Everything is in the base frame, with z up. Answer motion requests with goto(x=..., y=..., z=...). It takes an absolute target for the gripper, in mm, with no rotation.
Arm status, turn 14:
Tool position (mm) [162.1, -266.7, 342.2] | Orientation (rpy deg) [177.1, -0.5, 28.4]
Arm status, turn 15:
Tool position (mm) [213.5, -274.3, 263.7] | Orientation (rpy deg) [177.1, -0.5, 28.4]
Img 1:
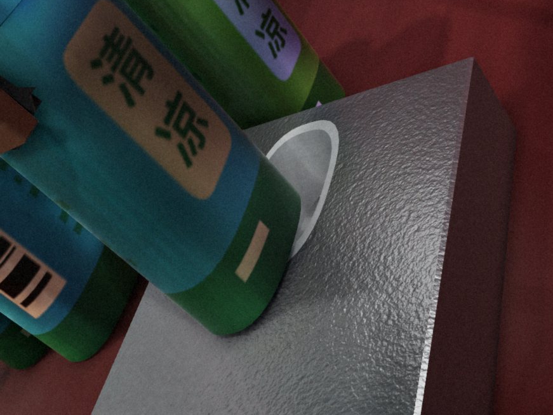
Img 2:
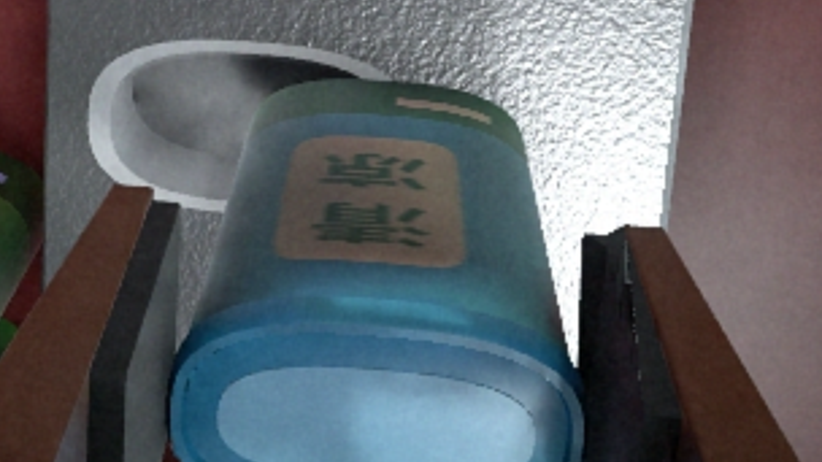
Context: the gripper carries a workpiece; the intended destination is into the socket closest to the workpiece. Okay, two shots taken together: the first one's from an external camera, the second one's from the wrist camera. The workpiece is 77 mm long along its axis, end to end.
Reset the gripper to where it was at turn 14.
goto(x=162.1, y=-266.7, z=342.2)
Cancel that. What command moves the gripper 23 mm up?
goto(x=213.5, y=-274.3, z=286.7)
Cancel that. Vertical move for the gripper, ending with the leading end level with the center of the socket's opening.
goto(x=213.5, y=-274.3, z=262.0)
